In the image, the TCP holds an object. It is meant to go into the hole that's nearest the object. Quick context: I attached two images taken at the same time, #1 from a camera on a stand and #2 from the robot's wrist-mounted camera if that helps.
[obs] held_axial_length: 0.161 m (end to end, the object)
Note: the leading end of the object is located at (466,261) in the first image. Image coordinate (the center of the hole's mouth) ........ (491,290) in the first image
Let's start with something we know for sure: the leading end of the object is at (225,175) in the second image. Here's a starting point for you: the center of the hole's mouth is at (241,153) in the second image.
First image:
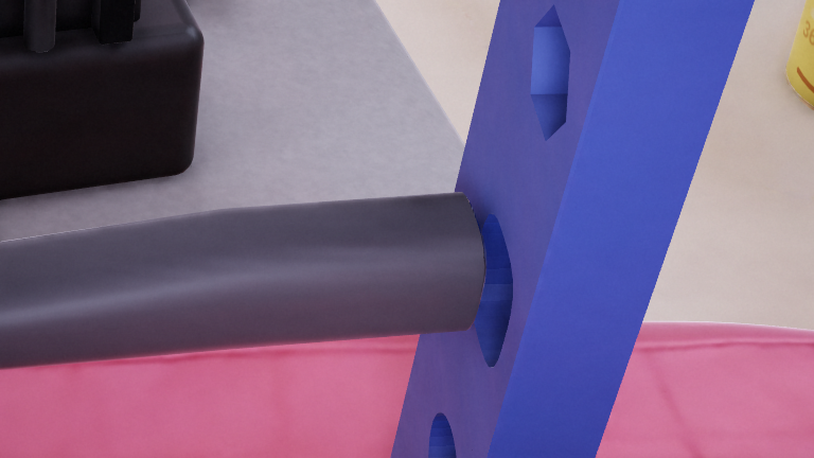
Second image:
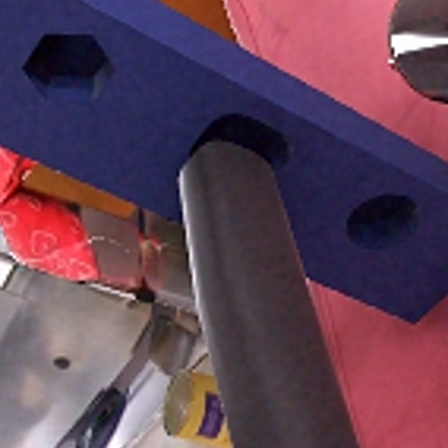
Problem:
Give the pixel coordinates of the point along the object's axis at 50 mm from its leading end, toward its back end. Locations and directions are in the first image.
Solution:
(202,279)

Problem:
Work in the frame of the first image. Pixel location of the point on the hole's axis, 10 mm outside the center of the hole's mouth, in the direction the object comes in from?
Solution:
(438,292)

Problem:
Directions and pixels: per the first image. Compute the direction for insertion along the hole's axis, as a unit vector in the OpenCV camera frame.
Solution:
[0.97, -0.03, 0.24]

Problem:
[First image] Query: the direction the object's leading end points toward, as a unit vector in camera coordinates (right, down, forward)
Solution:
[0.96, -0.06, 0.29]

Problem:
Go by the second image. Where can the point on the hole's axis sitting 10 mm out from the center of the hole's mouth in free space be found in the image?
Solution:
(246,177)

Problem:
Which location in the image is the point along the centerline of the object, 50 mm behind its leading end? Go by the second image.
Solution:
(257,318)

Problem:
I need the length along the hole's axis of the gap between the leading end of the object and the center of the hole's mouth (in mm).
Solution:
3.6 mm

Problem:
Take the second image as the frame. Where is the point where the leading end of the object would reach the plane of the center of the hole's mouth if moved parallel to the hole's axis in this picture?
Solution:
(224,166)

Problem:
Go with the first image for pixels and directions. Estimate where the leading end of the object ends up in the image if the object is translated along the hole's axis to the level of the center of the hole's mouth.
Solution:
(485,260)

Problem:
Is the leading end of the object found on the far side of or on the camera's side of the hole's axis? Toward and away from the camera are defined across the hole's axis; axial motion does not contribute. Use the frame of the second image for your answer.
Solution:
far side

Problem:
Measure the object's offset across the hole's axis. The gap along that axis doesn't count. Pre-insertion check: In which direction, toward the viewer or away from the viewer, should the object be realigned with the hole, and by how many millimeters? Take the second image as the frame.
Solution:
Toward the viewer, 3.5 mm

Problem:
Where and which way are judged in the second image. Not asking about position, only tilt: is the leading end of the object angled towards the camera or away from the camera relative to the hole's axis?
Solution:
away

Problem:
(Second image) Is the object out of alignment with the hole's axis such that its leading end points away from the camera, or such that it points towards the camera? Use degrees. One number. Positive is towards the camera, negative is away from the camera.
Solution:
-3

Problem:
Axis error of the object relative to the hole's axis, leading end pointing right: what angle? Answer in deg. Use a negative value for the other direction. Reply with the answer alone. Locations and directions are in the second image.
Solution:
-2

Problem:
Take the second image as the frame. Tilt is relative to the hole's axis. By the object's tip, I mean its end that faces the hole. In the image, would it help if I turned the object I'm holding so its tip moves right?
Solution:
Yes

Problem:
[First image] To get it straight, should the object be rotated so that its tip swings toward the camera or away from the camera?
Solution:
Toward the camera

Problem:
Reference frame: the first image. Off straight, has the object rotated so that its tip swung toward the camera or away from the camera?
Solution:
Away from the camera
